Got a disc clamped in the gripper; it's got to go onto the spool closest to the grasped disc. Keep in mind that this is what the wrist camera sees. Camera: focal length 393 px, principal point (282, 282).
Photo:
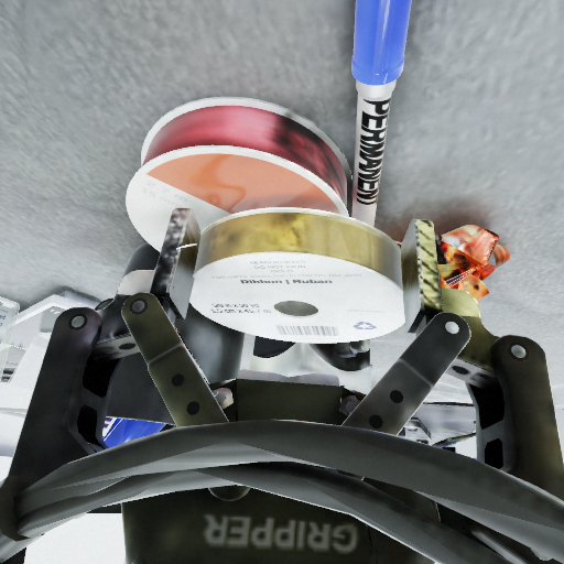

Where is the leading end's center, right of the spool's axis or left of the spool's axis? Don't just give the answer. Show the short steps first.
Leading end at (297, 269), spool at (239, 232)
Gap along the axis ≈ 6.3 mm
Pushed straight on, it lands at (298, 258)
Its miss has a component of 62.5 px right
Scale that way ≈ 2.15 px/mm
Offset = 62.5 / 2.15 = 29.1 mm
Final answer: right

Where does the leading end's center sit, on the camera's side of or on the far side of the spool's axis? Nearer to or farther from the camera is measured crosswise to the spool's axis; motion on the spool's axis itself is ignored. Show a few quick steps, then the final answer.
Leading end at (297, 269), spool at (239, 232)
Gap along the axis ≈ 6.3 mm
Pushed straight on, it lands at (298, 258)
Its miss has a component of 16.8 px away from the camera
Scale that way ≈ 1.14 px/mm
Offset = 16.8 / 1.14 = 14.7 mm
Final answer: far side

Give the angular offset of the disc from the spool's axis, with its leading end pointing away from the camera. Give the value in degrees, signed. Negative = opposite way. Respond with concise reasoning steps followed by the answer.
Leading end at (297, 269)
20 mm back along its center line: (294, 308)
If it were straight, that would be at (294, 307)
The difference has a component of 0.5 px away from the camera
At about 0.89 px/mm, that's 0.5 / 0.89 = 0.6 mm
Its tail end leans asin(0.6 / 20) = 2° that way, so its leading end points towards the camera
Final answer: -2

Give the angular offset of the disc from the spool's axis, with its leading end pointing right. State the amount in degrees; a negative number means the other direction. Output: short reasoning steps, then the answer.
Leading end at (297, 269)
20 mm back along its center line: (294, 308)
If it were straight, that would be at (294, 307)
The difference has a component of 0.1 px right
At about 2.19 px/mm, that's 0.1 / 2.19 = 0.0 mm
Its tail end leans asin(0.0 / 20) = 0° that way
Final answer: 0

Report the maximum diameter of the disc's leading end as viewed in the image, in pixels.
213 px

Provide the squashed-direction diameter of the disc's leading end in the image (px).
101 px

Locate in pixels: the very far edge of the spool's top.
(239, 282)

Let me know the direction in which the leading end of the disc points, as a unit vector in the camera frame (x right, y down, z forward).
[0.10, -0.90, 0.43]
